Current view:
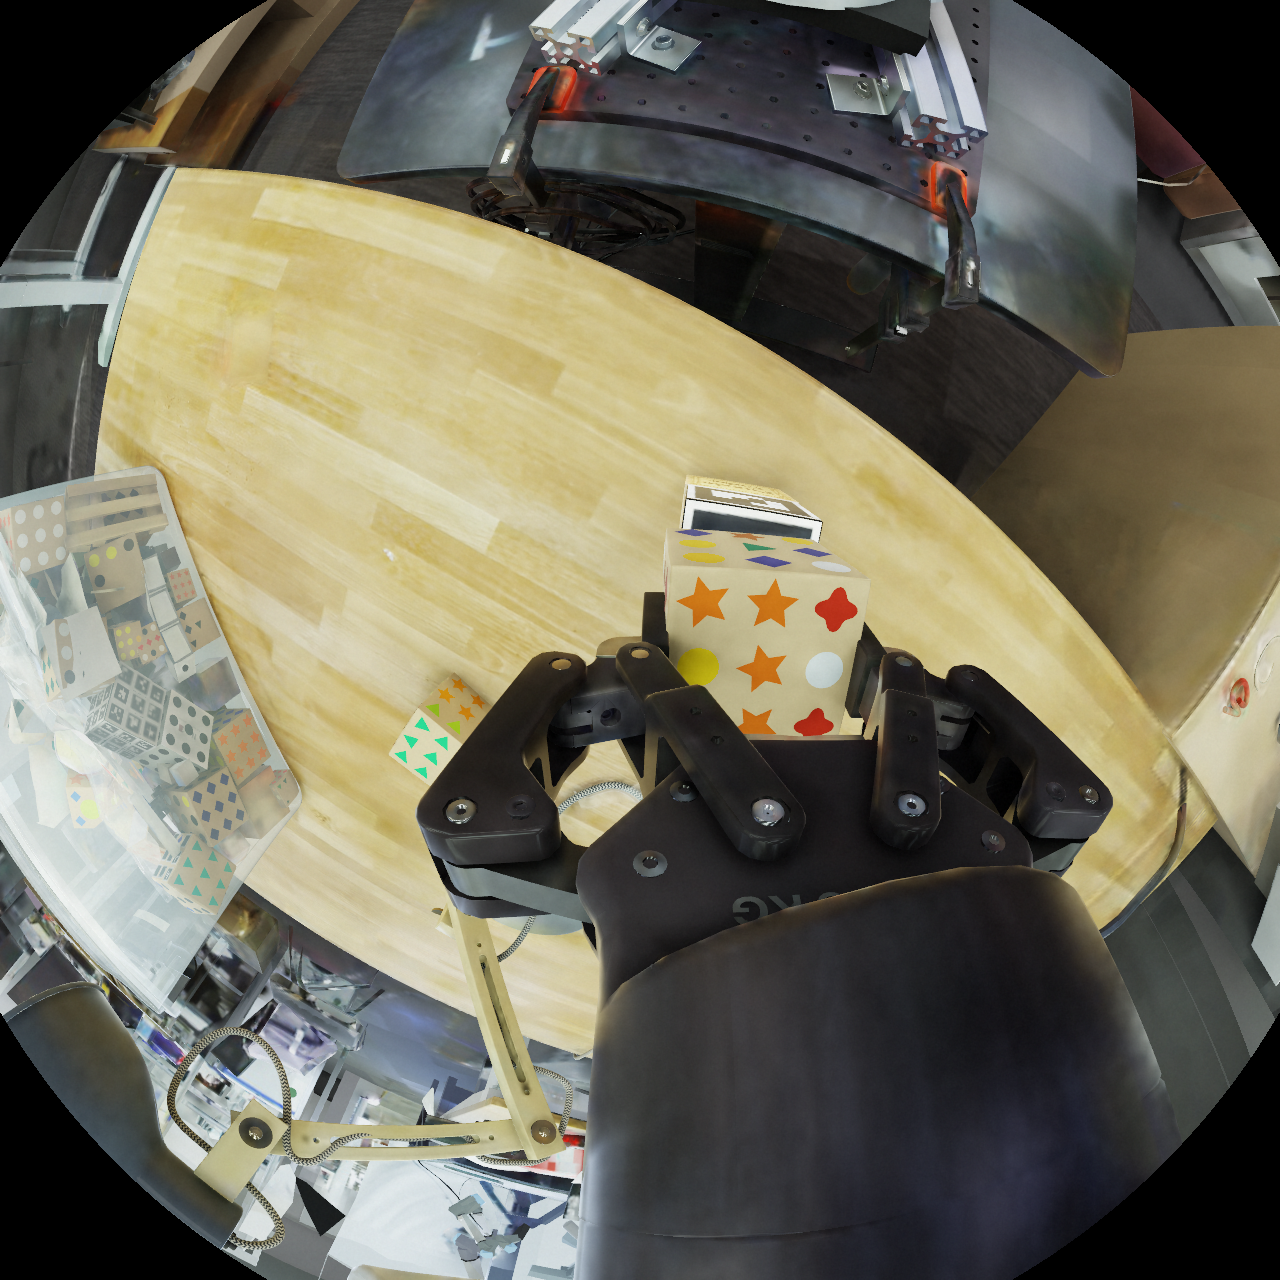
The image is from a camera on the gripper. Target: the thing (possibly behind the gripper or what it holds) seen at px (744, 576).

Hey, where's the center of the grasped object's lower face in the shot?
[735, 605]
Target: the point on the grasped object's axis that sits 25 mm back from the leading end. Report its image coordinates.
[745, 628]
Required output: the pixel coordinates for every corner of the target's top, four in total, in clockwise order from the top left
[684, 497], [824, 520], [795, 649], [666, 630]
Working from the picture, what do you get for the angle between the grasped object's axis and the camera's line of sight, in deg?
20.0
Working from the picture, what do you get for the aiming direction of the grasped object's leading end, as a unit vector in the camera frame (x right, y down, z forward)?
[0.03, -0.38, 0.93]
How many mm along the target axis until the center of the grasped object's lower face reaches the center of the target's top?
11.2 mm
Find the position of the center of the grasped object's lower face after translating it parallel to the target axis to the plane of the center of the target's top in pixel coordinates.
[733, 596]
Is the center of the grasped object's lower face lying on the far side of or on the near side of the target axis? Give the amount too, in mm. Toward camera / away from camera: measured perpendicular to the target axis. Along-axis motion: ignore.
6.9 mm to the far side
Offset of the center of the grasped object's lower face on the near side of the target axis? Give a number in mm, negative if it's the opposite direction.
-6.9
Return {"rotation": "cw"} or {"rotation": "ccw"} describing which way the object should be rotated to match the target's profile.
{"rotation": "cw"}
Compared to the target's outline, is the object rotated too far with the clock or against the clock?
against
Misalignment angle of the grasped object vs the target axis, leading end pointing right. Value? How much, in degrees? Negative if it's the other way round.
-4.0
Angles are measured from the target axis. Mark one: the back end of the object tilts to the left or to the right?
right
